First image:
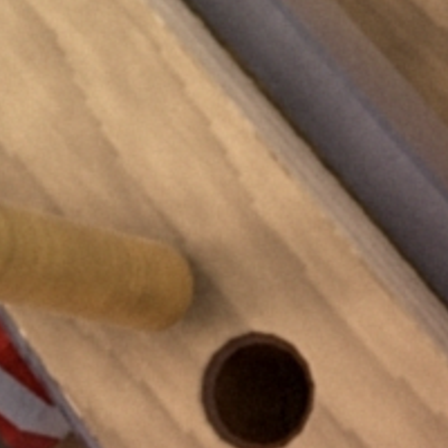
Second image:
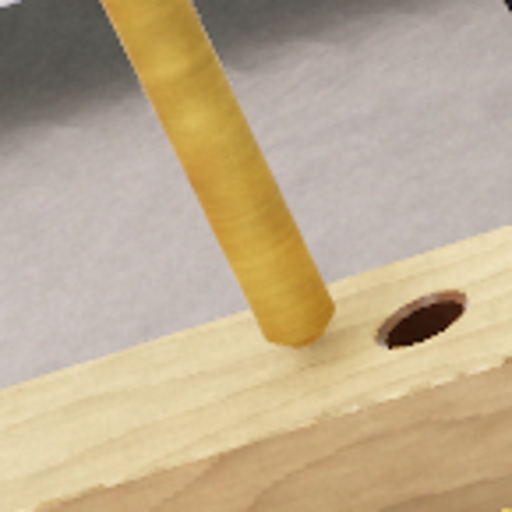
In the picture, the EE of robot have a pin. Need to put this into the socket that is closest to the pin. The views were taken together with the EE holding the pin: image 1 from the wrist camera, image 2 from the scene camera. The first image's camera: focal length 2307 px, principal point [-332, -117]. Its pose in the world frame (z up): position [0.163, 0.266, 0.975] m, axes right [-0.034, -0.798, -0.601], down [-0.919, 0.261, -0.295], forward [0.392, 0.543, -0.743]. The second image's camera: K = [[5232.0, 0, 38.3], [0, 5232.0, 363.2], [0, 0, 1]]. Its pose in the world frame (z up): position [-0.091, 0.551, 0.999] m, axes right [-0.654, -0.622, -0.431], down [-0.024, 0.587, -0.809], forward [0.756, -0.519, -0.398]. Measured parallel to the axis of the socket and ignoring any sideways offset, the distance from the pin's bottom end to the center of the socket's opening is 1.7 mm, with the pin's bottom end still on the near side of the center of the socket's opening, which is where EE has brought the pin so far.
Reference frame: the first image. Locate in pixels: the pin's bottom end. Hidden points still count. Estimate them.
[160, 289]
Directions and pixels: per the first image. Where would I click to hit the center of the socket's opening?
[255, 391]
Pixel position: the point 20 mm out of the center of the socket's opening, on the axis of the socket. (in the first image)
[114, 346]
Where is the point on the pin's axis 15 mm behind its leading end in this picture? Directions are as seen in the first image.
[50, 264]
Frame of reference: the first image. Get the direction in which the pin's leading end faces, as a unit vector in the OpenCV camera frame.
[0.61, 0.24, 0.75]
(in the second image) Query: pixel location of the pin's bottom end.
[306, 335]
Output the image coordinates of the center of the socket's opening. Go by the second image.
[420, 317]
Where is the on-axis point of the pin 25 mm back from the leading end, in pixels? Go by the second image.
[177, 66]
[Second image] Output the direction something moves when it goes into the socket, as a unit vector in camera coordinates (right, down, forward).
[0.43, 0.81, 0.40]
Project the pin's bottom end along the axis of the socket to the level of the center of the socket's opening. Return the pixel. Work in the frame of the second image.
[315, 354]
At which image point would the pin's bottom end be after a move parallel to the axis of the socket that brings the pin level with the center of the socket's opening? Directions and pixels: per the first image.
[171, 293]
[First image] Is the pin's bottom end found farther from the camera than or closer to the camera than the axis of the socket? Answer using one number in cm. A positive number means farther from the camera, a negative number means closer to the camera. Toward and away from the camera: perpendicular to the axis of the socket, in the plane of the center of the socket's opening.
0.77
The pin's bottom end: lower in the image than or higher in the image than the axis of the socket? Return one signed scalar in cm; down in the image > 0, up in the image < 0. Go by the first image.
-0.43
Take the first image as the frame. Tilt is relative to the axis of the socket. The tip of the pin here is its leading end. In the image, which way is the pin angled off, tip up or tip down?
Tip up
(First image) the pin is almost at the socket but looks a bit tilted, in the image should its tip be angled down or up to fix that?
its tip should be angled down.
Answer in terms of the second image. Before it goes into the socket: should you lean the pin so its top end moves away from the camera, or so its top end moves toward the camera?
away
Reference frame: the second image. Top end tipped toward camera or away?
toward
